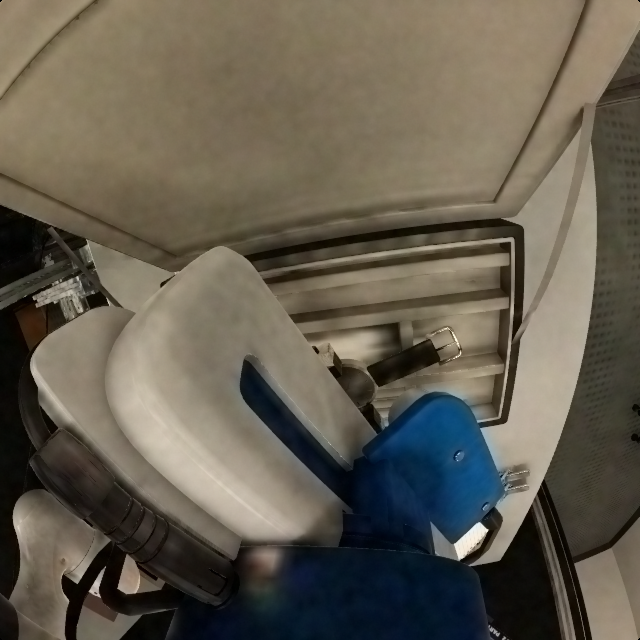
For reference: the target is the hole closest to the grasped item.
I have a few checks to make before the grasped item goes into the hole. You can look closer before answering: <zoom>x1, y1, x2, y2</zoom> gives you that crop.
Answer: <zoom>250, 260, 430, 440</zoom>
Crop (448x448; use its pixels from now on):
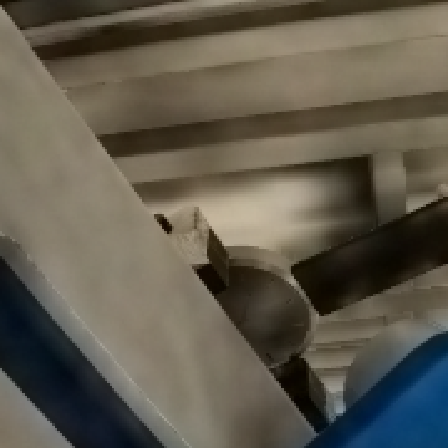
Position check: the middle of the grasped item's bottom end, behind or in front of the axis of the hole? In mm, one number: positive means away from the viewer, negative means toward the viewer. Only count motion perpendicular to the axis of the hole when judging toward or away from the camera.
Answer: -2.2
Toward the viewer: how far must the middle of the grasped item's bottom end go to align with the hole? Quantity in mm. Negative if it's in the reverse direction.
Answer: -2.2
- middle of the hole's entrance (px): (255, 241)
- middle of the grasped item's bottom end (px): (246, 301)
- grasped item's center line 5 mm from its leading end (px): (244, 313)
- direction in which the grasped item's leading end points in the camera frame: [0.19, -0.43, 0.88]
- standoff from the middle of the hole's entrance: 31.3 mm
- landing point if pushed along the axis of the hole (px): (254, 234)
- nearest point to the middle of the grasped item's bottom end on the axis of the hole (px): (247, 308)
